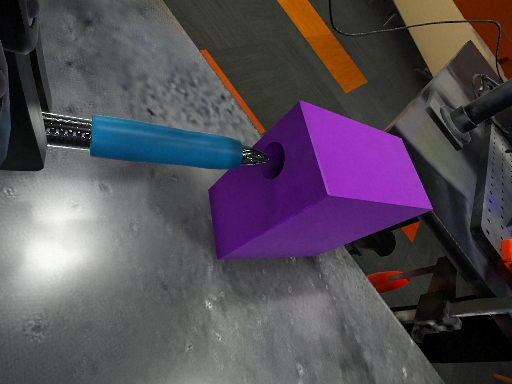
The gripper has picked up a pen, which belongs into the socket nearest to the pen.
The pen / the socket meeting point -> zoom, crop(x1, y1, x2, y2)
crop(170, 60, 330, 220)
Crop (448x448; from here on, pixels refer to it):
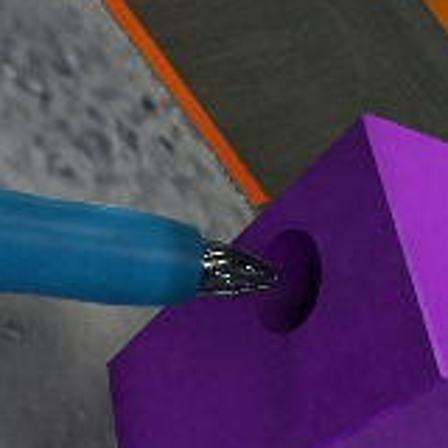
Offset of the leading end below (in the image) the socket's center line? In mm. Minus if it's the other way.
-0.3
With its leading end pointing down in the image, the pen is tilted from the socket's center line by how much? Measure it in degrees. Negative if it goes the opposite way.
-3.4
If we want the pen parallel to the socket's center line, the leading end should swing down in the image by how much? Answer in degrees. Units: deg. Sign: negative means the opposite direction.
3.4
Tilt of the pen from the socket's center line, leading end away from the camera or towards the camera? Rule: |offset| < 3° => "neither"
towards
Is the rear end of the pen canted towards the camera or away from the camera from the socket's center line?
away
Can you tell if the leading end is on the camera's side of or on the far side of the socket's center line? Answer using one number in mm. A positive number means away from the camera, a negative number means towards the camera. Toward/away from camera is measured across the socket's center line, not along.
0.3
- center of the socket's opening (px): (285, 282)
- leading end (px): (272, 276)
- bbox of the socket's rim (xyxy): [253, 228, 321, 335]
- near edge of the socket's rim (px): (319, 289)
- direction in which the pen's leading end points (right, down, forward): [0.86, 0.05, 0.51]
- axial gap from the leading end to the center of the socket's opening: 2.1 mm
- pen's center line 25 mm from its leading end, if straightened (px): (89, 239)
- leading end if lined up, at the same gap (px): (273, 279)
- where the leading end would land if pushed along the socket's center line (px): (284, 279)
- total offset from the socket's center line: 0.4 mm
